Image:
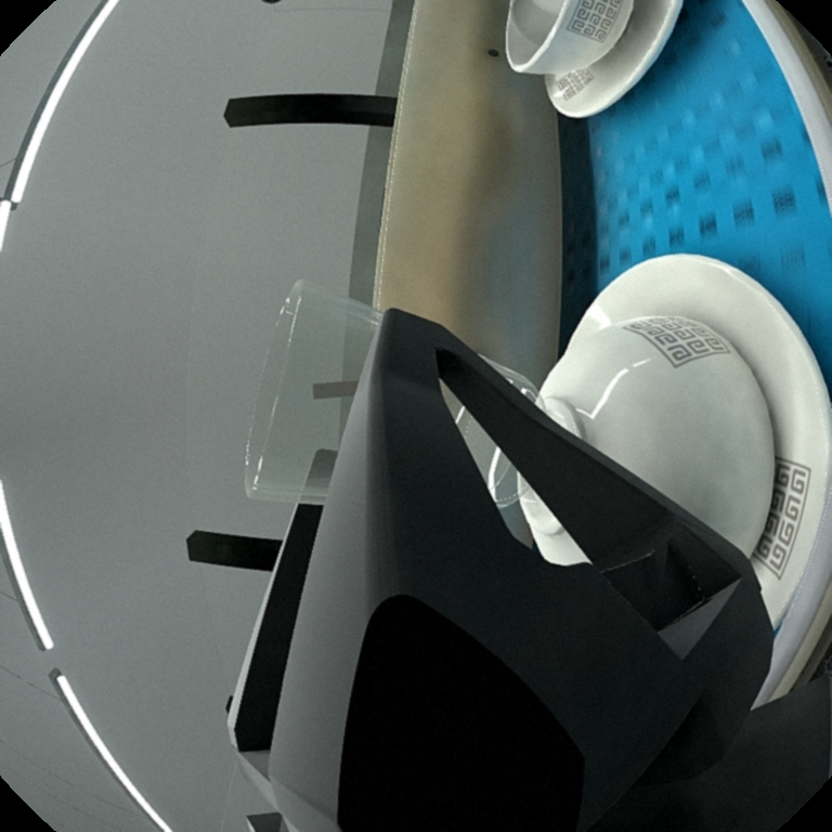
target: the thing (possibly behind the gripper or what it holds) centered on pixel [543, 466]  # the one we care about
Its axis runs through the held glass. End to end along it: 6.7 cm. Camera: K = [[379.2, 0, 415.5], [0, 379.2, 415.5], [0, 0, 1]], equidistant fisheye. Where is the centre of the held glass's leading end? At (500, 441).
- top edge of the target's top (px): (544, 396)
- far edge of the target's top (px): (515, 464)
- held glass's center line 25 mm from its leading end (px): (428, 424)
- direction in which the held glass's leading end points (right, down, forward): [0.86, 0.21, 0.47]
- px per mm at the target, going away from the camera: 1.4

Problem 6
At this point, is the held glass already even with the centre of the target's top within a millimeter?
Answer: no
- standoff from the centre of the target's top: 19 mm
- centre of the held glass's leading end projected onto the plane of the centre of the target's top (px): (555, 443)
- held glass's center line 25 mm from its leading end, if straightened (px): (415, 437)

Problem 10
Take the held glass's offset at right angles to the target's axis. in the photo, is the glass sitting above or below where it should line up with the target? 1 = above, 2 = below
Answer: 1

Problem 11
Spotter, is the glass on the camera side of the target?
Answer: Yes

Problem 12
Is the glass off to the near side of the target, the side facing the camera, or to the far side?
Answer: near

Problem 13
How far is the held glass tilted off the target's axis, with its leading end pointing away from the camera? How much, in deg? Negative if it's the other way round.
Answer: +21

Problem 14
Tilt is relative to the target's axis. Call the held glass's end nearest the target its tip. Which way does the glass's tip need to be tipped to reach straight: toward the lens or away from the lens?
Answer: Toward the lens, by 21°.
